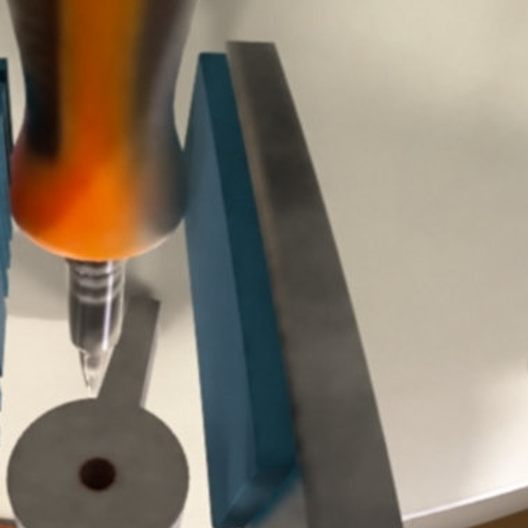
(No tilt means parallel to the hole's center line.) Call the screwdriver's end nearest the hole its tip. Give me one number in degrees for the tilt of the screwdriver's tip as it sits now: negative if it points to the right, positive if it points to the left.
+2°
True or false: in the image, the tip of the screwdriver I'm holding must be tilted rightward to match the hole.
True
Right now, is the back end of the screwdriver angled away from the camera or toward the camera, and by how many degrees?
Away from the camera, 3 degrees
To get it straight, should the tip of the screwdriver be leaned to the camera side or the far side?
Lean it 3° to the far side.
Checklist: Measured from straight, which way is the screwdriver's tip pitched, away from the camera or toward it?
The tip is pitched 3° toward the camera.
